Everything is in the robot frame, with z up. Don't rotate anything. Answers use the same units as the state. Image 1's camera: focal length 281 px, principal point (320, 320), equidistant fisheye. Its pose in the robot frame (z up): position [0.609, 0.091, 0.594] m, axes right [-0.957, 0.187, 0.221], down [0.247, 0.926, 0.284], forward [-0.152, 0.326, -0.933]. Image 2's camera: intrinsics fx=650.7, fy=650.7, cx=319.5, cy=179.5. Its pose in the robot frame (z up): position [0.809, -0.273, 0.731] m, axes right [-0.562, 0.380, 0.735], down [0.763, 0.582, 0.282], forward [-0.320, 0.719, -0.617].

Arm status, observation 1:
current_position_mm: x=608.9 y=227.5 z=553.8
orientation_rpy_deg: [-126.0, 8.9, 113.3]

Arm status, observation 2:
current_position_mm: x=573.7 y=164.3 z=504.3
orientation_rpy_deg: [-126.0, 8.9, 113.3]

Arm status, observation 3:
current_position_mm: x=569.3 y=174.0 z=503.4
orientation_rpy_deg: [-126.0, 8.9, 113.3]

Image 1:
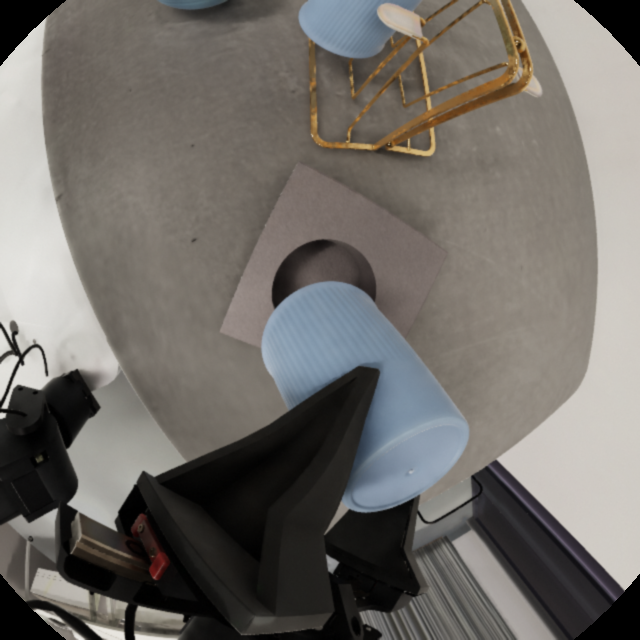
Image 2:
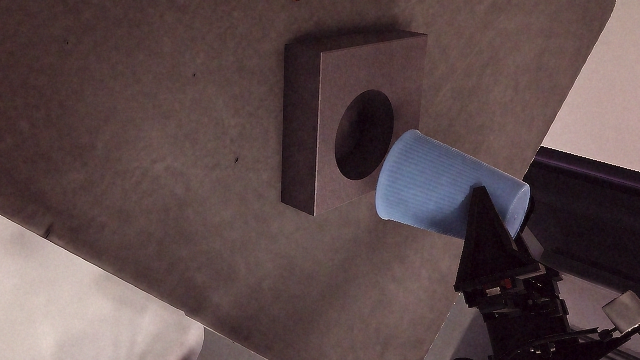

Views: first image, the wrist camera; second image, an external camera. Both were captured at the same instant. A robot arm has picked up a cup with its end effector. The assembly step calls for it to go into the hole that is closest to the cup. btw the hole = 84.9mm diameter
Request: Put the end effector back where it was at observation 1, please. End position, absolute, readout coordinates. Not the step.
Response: x=608.9 y=227.5 z=553.8
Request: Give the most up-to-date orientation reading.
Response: [-126.0, 8.9, 113.3]
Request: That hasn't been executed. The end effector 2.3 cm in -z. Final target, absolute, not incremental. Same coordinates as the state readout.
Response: x=569.3 y=174.0 z=480.4
